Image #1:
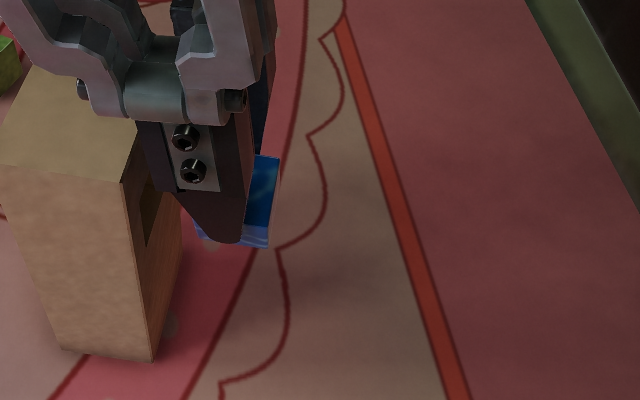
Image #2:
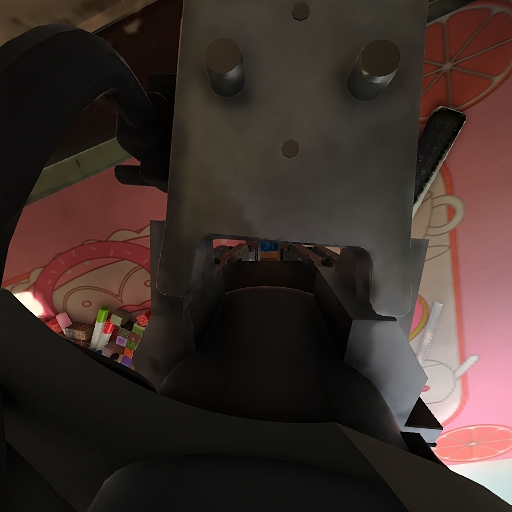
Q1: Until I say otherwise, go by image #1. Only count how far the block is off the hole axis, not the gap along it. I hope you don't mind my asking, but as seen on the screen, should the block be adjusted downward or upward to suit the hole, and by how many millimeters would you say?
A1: Downward, 2.2 mm
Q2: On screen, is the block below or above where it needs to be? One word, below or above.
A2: above
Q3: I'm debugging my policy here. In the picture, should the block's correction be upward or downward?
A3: Downward
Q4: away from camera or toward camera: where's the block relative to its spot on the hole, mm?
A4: toward camera, 3.8 mm
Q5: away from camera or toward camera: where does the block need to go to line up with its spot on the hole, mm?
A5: away from camera, 3.8 mm
